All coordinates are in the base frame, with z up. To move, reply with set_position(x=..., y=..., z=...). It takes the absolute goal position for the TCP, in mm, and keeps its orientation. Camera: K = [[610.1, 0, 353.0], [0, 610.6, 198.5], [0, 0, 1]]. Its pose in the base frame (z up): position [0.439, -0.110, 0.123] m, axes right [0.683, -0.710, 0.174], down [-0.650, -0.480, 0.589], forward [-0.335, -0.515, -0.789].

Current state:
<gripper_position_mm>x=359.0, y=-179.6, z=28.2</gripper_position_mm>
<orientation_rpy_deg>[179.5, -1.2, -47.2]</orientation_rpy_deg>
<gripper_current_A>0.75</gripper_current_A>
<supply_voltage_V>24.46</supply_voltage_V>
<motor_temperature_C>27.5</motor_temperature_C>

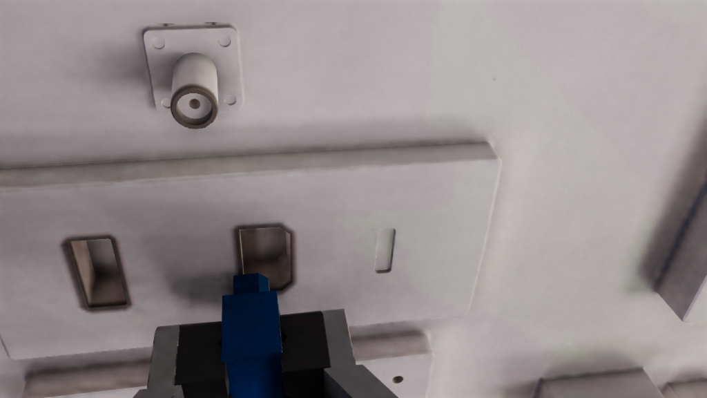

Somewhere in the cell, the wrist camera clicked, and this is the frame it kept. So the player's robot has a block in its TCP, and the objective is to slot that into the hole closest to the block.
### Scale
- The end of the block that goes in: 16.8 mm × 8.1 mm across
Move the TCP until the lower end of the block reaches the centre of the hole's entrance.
set_position(x=369.0, y=-175.4, z=26.7)
